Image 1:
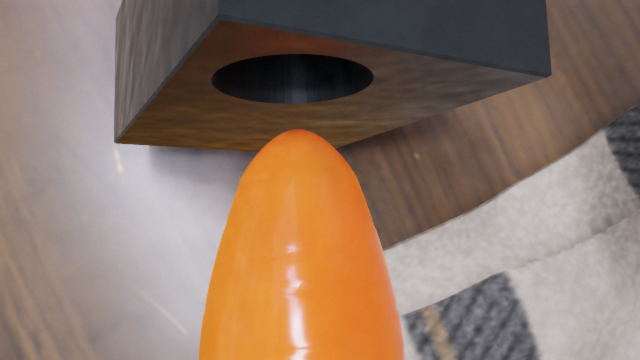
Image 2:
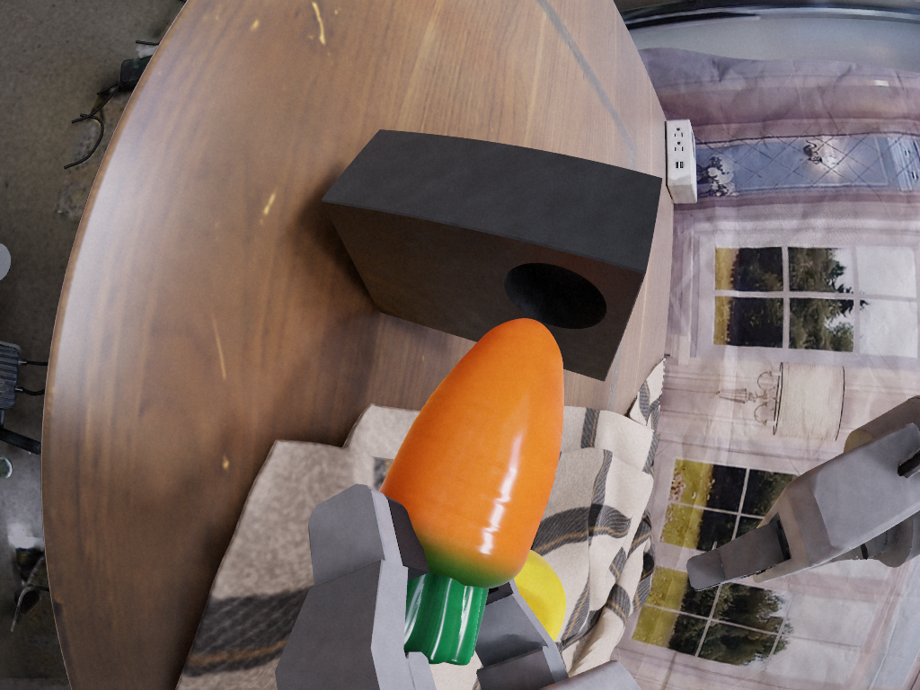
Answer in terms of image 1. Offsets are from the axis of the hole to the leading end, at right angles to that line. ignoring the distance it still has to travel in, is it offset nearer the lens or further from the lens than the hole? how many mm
further from the lens, 4.3 mm

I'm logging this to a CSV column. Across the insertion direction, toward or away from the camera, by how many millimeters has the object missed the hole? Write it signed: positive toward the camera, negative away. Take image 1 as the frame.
-4.3

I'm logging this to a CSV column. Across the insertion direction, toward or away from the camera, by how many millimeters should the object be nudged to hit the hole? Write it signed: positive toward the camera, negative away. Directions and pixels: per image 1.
4.3

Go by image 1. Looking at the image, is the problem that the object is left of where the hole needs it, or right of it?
It's right of it.

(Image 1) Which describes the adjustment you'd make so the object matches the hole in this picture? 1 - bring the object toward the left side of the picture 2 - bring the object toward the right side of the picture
1

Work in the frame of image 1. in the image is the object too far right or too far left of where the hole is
too far right
